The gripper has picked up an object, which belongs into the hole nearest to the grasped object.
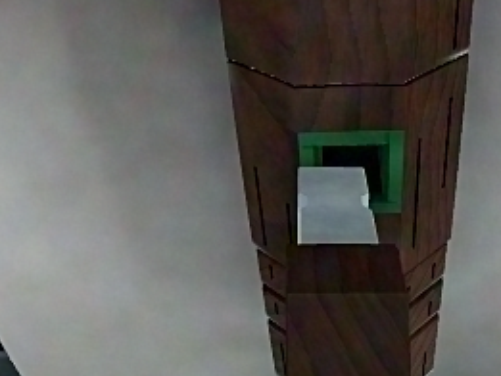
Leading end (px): [329, 187]
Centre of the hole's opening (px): [351, 174]
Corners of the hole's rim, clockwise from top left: [315, 147], [386, 144], [385, 200], [318, 202]
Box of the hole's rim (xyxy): [315, 144, 386, 202]
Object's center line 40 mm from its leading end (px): [341, 318]
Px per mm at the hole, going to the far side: 3.9
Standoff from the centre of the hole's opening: 1.04 cm
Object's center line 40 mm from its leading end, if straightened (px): [332, 345]
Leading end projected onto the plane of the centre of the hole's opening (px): [328, 157]
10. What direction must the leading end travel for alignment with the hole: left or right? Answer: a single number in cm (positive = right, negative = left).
0.45
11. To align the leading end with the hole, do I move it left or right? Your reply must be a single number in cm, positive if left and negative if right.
-0.45
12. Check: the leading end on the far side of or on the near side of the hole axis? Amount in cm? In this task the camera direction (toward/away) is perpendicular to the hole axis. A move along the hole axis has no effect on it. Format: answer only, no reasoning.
Near side, 0.45 cm
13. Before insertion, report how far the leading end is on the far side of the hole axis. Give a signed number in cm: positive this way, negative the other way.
-0.45
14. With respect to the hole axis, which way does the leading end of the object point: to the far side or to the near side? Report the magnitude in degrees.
Far side, 8 degrees
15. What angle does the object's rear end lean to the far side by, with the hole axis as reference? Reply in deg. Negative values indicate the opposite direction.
-8
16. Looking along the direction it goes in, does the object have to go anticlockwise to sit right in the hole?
Yes
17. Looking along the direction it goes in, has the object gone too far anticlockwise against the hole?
No
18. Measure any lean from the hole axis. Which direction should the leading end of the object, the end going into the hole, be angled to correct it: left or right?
right
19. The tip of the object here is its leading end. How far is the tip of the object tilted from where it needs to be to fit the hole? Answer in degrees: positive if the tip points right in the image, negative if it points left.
-2°
